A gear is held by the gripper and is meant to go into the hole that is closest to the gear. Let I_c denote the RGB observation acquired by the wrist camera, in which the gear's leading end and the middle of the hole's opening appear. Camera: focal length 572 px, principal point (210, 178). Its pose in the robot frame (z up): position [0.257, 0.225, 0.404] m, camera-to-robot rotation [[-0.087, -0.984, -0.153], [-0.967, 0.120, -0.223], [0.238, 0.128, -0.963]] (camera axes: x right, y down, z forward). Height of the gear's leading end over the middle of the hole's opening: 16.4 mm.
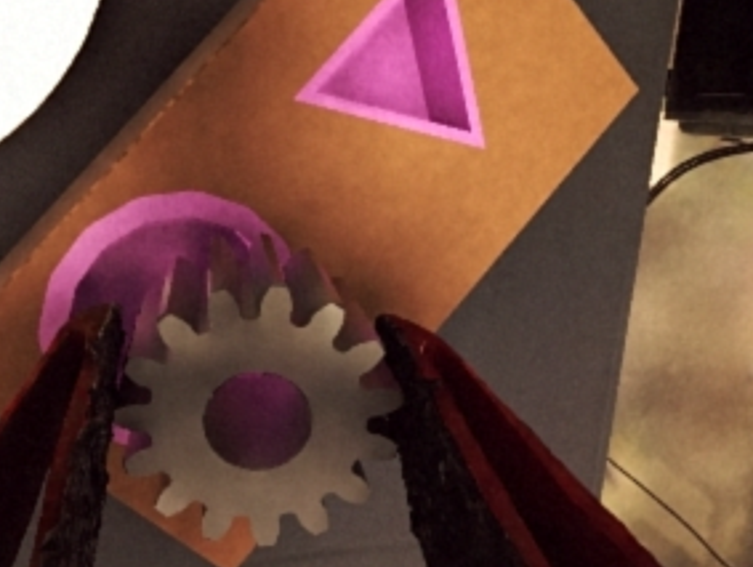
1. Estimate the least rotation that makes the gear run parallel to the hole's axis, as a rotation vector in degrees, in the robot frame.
[14, 2, 0]
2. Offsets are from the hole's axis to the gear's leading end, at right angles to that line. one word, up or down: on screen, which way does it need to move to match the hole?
down
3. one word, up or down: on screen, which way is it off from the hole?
up
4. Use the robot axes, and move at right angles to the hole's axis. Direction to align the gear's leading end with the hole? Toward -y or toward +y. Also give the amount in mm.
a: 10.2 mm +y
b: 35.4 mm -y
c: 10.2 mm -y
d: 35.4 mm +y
a
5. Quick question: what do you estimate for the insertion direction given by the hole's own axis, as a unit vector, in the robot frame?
[0.00, 0.00, -1.00]
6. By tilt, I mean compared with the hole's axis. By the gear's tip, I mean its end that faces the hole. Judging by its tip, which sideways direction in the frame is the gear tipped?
Right
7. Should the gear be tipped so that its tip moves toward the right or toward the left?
Its tip should move toward the left.
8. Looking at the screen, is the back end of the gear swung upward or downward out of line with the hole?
downward
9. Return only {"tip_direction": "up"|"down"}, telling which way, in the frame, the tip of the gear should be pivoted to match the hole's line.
{"tip_direction": "down"}
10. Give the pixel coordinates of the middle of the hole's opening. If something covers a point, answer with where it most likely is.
(179, 324)
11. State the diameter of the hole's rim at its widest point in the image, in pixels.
220
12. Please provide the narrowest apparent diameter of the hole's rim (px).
201
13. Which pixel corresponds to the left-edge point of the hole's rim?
(66, 334)
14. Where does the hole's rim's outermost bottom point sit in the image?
(180, 426)
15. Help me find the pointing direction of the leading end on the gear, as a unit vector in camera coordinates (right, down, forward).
[0.01, -0.18, 0.98]
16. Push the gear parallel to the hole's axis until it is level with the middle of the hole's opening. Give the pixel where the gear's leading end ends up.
(224, 310)
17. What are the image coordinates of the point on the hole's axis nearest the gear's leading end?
(195, 357)
